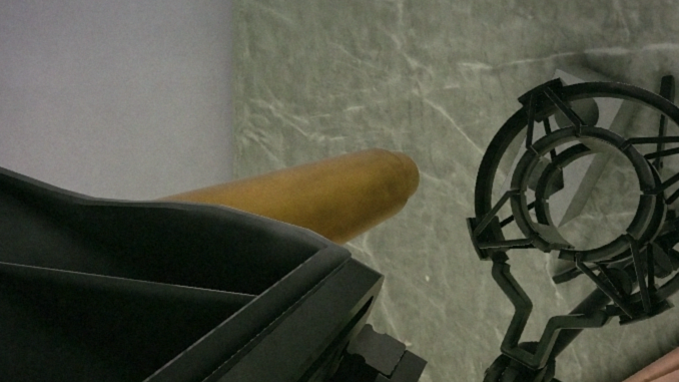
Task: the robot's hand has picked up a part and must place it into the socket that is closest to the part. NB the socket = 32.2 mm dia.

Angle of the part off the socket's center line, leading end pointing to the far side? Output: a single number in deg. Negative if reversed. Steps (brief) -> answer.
If it were straight, the part would be seen about 35° from end-on
It's seen about 25° from end-on
Its tail end leans 35 - 25 = 10° to the near side, so its leading end points to the far side
Answer: 10

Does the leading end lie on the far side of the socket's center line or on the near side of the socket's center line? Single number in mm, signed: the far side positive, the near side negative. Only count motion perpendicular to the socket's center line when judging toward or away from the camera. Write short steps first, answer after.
Leading end at [395, 176], socket at [576, 113]
Gap along the axis ≈ 242.6 mm
Pushed straight in, it lands at [578, 120]
Its miss has a component of 0.2 px to the near side
Scale that way ≈ 1.39 px/mm
Offset = 0.2 / 1.39 = 0.1 mm
Answer: -0.1
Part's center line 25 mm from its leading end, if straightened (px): [363, 186]
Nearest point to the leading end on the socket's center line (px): [392, 165]
